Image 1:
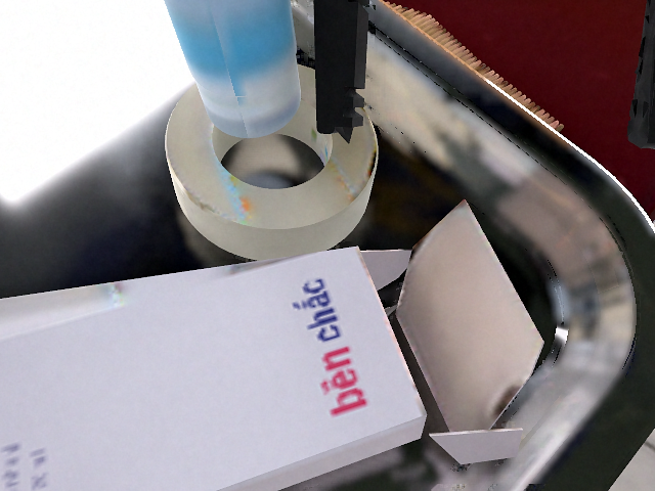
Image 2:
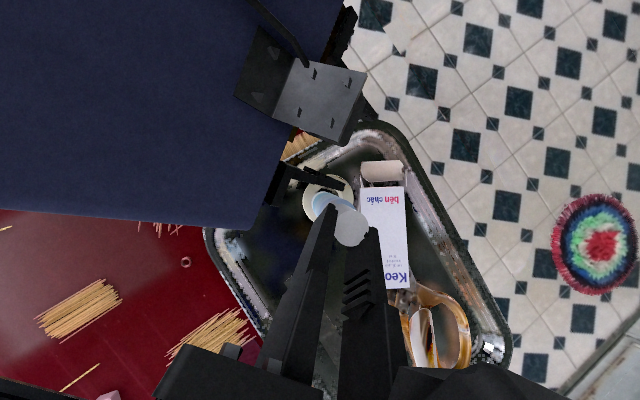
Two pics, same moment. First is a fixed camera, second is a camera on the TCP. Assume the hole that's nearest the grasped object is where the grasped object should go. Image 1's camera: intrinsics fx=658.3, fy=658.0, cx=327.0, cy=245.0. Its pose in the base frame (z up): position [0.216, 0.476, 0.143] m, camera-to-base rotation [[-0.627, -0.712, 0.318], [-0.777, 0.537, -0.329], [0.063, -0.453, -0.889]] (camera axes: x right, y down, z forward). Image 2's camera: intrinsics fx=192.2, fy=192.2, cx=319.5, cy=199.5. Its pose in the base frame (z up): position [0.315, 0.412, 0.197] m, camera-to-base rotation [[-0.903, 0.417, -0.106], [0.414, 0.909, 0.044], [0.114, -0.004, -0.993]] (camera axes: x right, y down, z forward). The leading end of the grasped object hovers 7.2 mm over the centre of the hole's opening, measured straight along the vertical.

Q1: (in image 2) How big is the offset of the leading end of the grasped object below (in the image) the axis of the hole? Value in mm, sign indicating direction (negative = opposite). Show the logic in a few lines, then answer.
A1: Leading end at [322, 203], hole at [328, 200]
Gap along the axis ≈ 7.2 mm
Pushed straight in, it lands at [321, 203]
Its miss has a component of 3.2 px toward the bottom of the picture
Scale that way ≈ 1.07 px/mm
Offset = 3.2 / 1.07 = 3.0 mm
Final answer: 3.0
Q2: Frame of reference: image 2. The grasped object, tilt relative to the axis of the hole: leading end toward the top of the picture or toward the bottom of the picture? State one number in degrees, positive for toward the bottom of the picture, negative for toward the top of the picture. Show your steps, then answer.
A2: Leading end at [322, 203]
50 mm back along its center line: [334, 213]
If it were straight, that would be at [333, 204]
The difference has a component of 9.5 px toward the bottom of the picture
At about 1.58 px/mm, that's 9.5 / 1.58 = 6.0 mm
Its tail end leans asin(6.0 / 50) = 7° that way, so its leading end points toward the top of the picture
Final answer: -7
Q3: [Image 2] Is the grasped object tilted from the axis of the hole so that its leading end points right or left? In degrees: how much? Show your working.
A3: Leading end at [322, 203]
50 mm back along its center line: [334, 213]
If it were straight, that would be at [333, 204]
The difference has a component of 1.7 px right
At about 1.55 px/mm, that's 1.7 / 1.55 = 1.1 mm
Its tail end leans asin(1.1 / 50) = 1° that way, so its leading end points left
Final answer: Left, 1 deg
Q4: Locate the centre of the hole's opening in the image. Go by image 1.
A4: [272, 138]
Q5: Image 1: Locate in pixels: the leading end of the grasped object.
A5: [253, 98]
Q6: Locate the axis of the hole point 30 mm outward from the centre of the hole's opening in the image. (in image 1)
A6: [271, 43]
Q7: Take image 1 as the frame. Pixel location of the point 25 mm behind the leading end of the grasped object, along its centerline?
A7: [233, 16]
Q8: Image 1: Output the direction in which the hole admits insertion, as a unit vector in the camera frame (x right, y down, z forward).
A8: [-0.06, 0.45, 0.89]
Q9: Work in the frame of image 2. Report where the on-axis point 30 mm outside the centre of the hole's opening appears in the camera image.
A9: [334, 199]
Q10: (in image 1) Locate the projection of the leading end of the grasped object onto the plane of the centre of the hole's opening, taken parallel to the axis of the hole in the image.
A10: [254, 118]
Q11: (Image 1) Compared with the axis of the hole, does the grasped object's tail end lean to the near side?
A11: Yes
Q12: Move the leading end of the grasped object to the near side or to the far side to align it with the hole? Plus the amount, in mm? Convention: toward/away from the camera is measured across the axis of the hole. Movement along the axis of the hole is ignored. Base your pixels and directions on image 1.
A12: Near side, 5.8 mm
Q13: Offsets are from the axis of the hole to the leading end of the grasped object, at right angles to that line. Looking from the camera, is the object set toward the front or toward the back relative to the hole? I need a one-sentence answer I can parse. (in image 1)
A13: It is set toward the back.
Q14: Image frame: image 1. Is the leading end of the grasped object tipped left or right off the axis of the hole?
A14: Right
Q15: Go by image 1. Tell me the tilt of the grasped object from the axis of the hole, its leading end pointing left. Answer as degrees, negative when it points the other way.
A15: -7
